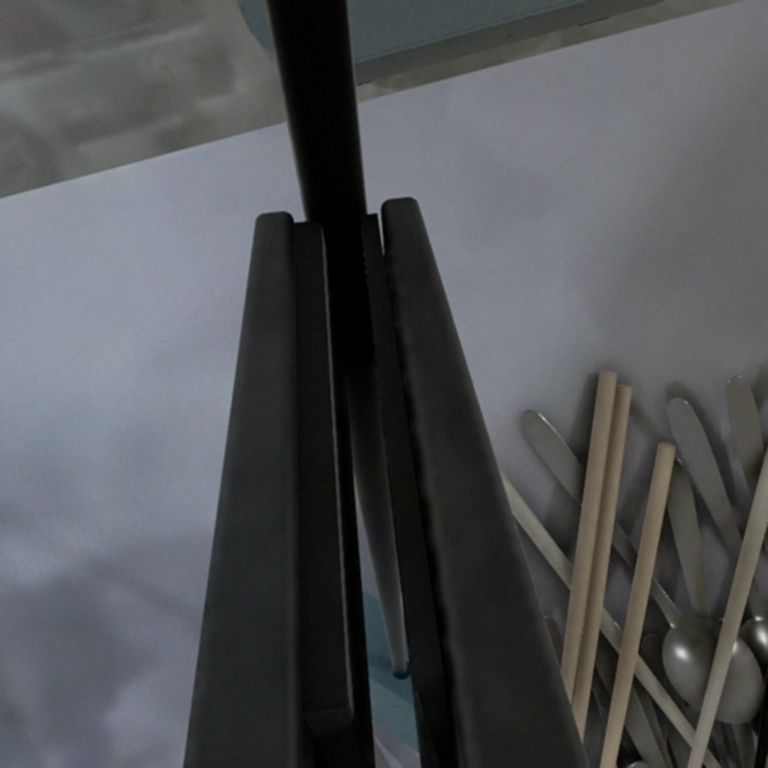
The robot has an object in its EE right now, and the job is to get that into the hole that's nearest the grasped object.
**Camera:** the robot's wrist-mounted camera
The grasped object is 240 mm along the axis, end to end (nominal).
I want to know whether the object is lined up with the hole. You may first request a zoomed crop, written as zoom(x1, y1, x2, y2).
zoom(340, 590, 440, 690)
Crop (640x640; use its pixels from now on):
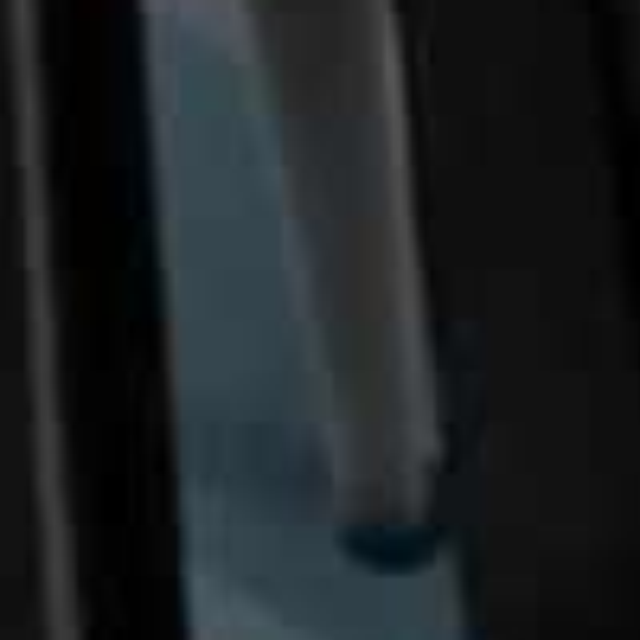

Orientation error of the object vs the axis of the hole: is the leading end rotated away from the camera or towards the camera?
away

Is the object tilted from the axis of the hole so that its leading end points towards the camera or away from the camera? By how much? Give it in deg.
away, 13 degrees

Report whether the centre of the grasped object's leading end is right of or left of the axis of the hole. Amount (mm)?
left, 0.5 mm
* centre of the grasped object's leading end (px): [384, 499]
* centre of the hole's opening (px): [394, 511]
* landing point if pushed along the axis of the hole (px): [386, 513]
